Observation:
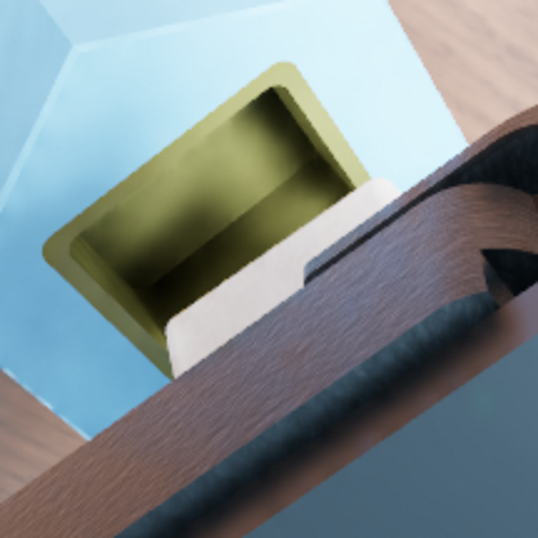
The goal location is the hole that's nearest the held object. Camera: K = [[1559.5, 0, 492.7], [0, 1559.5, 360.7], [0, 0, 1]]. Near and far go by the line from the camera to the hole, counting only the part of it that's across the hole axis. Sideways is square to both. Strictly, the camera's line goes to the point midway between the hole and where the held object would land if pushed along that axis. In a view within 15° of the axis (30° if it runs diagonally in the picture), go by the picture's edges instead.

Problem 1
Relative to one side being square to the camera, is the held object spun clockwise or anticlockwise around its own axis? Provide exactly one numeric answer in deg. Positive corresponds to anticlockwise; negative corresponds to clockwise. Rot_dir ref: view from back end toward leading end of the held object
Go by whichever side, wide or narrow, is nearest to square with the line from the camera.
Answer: +20

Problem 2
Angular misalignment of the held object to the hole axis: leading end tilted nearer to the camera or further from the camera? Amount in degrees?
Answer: further, 13 deg

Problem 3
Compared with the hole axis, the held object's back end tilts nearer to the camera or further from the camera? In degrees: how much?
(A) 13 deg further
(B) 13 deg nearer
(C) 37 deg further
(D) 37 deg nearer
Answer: B

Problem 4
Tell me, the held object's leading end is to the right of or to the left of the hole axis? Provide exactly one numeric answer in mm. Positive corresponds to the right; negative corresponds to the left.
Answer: +3.9

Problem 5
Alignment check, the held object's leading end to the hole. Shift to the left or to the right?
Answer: left

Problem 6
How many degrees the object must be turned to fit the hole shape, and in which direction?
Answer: 6° clockwise

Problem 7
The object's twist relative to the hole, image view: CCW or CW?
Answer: CCW

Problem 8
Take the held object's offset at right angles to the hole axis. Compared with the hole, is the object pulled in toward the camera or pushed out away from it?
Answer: Pushed out

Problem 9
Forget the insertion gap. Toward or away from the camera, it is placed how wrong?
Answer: Too far away from the camera

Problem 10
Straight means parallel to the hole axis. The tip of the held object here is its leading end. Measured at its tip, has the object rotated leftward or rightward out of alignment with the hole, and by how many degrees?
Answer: Rightward, 12°

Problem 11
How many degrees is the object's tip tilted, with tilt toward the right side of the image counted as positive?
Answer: 12°
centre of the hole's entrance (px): (235, 238)
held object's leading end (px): (345, 327)
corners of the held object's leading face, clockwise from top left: (156, 323), (380, 166), (519, 331), (315, 469)
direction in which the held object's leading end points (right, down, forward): [-0.27, -0.61, 0.74]
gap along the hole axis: 20.1 mm
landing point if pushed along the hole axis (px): (267, 228)
